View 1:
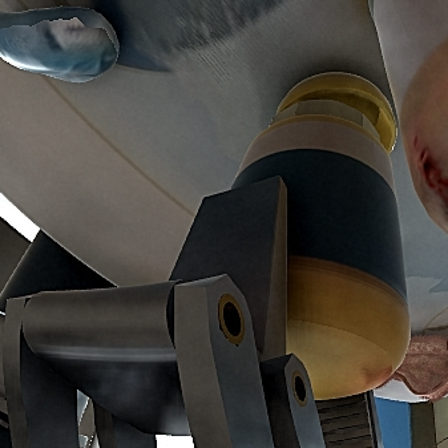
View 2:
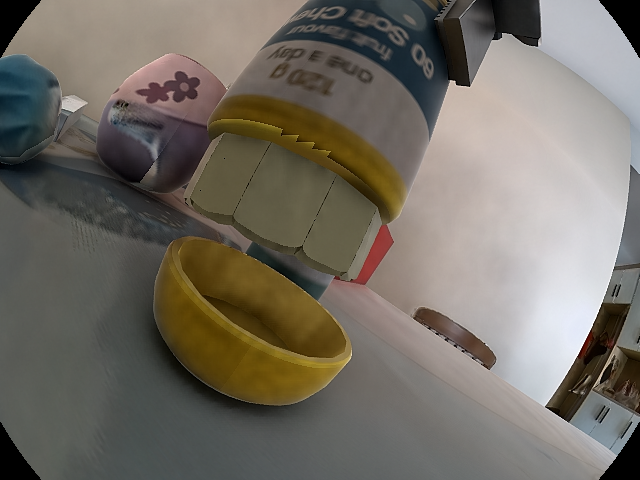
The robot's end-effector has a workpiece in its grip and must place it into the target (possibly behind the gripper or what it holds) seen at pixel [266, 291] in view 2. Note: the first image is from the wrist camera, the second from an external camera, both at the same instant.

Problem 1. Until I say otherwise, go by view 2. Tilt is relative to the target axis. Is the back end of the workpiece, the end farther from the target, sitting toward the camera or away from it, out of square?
Away from it
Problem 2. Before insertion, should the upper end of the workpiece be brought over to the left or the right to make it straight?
right
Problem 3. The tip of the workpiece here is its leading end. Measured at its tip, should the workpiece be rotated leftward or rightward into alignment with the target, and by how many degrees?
Leftward, 7°
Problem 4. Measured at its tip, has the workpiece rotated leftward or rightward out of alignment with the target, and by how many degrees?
Rightward, 7°
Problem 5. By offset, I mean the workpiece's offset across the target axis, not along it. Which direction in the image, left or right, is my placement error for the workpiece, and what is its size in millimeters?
Left, 7.7 mm
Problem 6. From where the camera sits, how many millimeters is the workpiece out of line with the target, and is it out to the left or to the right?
7.7 mm, to the left
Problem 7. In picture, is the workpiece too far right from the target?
No
